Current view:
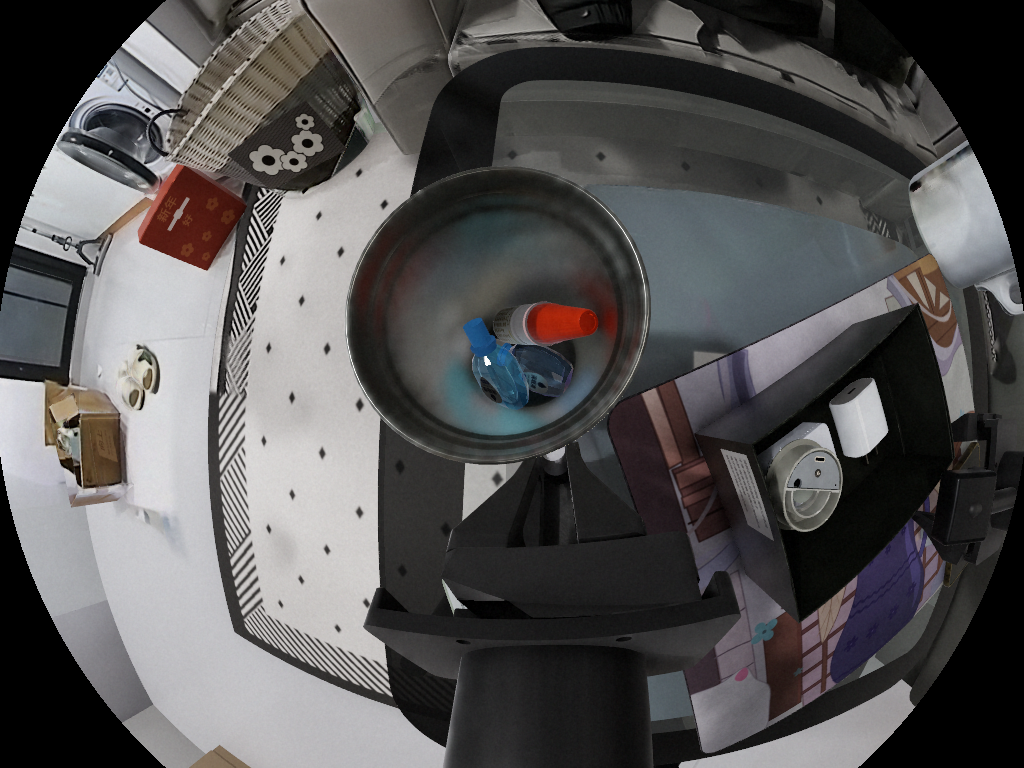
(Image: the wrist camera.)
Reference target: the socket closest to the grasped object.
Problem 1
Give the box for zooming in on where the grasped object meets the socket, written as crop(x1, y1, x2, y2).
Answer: crop(500, 400, 600, 500)
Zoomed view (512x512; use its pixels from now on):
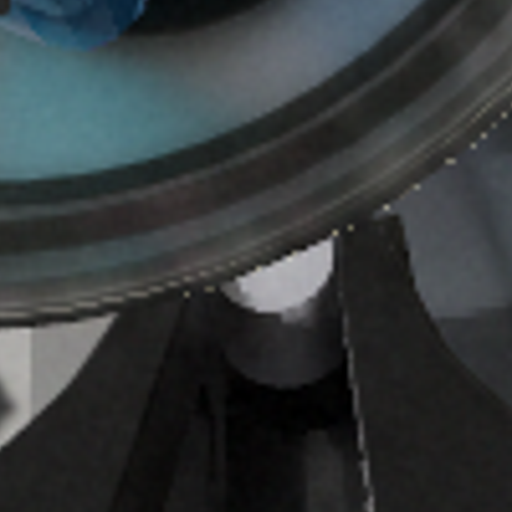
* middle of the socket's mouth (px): (298, 361)
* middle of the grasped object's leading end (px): (288, 323)
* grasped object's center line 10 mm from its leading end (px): (277, 278)
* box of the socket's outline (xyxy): [219, 292, 377, 433]
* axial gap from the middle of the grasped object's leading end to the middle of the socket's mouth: 4 mm
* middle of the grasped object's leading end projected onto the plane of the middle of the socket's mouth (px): (291, 341)

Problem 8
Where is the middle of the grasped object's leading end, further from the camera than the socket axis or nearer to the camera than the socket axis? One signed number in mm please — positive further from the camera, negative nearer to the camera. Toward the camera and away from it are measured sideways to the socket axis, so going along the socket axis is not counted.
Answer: 2

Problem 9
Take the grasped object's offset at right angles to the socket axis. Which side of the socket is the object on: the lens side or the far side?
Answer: the far side

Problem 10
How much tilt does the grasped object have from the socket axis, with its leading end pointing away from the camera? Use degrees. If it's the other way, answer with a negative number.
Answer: 0

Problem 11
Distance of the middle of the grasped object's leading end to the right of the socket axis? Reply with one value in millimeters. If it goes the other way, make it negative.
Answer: 0
